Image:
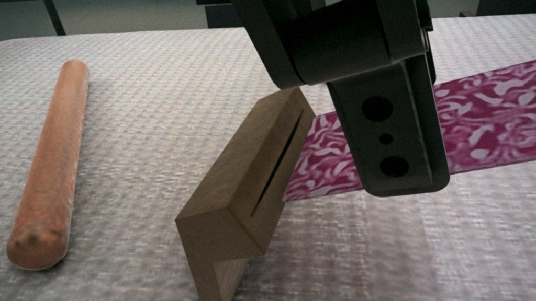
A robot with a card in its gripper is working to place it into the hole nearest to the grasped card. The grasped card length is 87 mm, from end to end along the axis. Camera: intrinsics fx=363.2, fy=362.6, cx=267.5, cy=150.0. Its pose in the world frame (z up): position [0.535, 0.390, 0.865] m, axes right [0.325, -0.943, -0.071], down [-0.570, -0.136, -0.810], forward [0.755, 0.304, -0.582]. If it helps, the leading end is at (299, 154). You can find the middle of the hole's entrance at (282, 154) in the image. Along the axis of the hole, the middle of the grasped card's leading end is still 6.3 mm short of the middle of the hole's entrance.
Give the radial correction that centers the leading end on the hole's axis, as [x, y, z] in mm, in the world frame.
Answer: [-0.4, 1.2, 2.1]

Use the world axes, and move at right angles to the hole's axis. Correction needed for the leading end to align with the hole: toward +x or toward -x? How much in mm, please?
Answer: 0 mm

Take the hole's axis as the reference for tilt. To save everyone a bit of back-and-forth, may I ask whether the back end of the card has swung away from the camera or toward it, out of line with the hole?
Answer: Away

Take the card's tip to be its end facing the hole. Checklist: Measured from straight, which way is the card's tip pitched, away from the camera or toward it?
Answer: The tip is pitched 4° toward the camera.

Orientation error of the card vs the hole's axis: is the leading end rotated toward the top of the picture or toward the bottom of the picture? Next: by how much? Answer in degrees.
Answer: Up, 4°

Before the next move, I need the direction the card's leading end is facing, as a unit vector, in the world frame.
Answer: [-0.03, 0.92, -0.39]

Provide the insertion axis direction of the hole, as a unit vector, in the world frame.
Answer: [0.00, 0.88, -0.48]

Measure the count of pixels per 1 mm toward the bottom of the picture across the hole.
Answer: 2.5

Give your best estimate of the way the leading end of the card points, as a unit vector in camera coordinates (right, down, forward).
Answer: [-0.85, 0.20, 0.48]

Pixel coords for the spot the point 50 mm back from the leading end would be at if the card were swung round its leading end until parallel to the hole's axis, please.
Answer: (429, 114)

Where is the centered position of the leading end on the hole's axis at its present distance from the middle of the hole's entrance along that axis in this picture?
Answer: (295, 150)

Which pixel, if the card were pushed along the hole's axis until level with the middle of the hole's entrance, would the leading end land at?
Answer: (286, 158)
